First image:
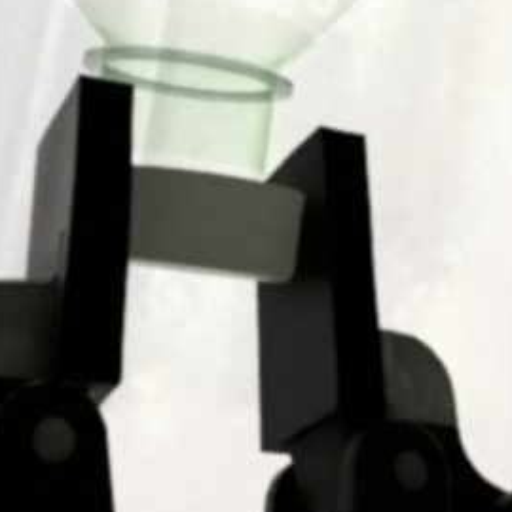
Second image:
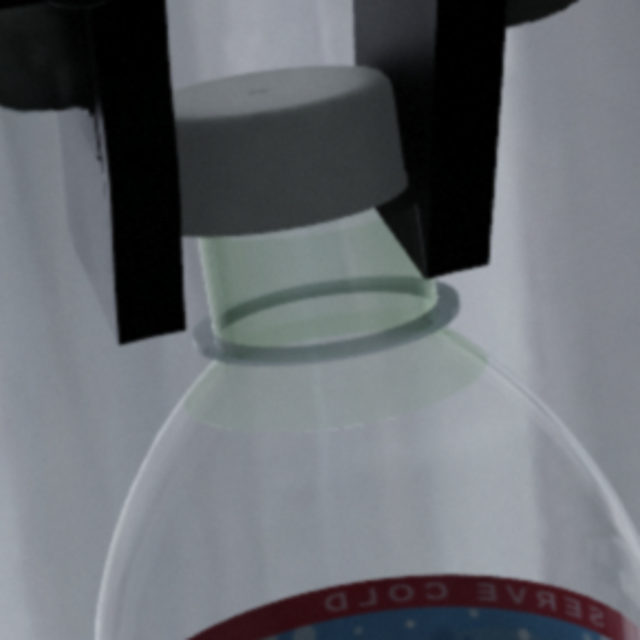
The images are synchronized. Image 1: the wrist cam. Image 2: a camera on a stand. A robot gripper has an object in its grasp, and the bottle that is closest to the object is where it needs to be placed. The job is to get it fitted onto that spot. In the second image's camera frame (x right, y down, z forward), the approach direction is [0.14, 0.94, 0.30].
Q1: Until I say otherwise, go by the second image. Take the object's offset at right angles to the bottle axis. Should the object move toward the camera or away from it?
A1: away

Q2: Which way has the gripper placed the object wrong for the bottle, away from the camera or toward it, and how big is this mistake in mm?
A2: Toward the camera, 1.4 mm.

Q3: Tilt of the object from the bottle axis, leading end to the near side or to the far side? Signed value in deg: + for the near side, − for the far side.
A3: -1.3

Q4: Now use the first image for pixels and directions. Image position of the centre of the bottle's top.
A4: x=187, y=82

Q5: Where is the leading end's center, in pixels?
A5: x=200, y=183

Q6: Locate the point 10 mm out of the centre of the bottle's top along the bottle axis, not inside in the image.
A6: x=176, y=157

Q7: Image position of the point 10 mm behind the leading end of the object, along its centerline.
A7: x=189, y=260

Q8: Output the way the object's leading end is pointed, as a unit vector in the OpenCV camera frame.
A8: [0.12, -0.97, 0.21]

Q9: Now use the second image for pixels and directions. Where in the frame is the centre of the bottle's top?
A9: x=324, y=310

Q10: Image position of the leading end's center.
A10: x=274, y=199

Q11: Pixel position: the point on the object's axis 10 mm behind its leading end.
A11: x=260, y=103

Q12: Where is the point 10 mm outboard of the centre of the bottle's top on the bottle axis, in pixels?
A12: x=311, y=218

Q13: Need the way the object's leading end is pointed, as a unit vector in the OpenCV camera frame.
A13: [0.14, 0.94, 0.32]

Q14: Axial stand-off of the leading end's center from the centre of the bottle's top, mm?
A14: 12.9 mm

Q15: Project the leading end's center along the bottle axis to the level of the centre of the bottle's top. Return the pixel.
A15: x=292, y=319

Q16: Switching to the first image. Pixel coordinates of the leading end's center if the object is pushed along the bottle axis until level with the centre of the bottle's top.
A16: x=214, y=88
